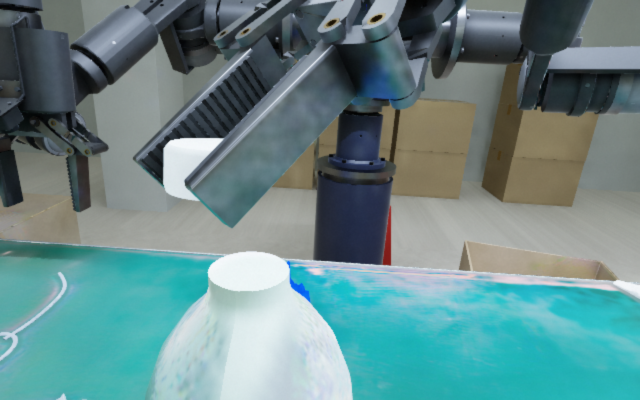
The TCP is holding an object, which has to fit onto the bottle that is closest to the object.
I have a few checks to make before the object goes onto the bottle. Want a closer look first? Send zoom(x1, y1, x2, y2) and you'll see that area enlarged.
zoom(80, 70, 350, 340)
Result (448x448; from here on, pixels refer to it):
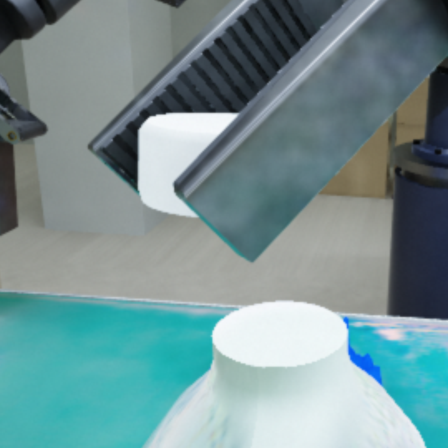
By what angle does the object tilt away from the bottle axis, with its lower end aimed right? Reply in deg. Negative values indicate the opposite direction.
-2
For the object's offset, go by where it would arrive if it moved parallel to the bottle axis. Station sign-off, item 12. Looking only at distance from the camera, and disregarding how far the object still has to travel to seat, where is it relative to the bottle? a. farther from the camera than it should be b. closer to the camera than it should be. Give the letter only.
a
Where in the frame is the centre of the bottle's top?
[281, 331]
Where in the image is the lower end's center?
[223, 196]
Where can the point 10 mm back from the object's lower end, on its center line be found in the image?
[223, 153]
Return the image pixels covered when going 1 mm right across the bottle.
4.5
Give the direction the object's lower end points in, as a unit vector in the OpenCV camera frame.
[-0.08, 0.96, 0.27]
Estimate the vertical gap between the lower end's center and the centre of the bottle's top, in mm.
27.5
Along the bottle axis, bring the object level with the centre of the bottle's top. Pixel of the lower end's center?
[226, 304]
